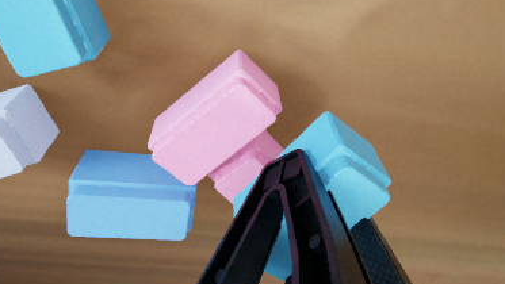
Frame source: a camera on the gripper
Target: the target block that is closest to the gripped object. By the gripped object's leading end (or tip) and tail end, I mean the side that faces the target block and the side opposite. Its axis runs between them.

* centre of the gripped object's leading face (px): (301, 172)
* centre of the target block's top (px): (214, 138)
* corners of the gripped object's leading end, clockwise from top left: (231, 199), (326, 109), (372, 145), (280, 227)
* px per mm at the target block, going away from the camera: 2.8
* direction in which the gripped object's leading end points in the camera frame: [-0.14, -0.41, 0.90]
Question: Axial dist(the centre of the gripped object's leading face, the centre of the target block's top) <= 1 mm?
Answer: no
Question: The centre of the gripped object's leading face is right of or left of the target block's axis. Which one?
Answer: right
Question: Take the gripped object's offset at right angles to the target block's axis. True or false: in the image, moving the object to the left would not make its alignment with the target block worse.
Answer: True
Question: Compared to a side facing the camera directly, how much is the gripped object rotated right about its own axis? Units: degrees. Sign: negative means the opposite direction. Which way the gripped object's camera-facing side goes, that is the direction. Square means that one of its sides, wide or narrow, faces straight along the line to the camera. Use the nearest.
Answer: -34
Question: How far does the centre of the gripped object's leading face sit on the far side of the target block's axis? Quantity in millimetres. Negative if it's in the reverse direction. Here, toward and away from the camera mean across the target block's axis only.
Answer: 9
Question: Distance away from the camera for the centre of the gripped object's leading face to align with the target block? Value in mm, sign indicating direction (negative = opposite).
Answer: -9
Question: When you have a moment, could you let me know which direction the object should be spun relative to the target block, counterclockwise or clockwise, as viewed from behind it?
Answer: Clockwise
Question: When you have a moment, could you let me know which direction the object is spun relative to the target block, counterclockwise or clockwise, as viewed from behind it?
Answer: Counterclockwise
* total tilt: 1 degree
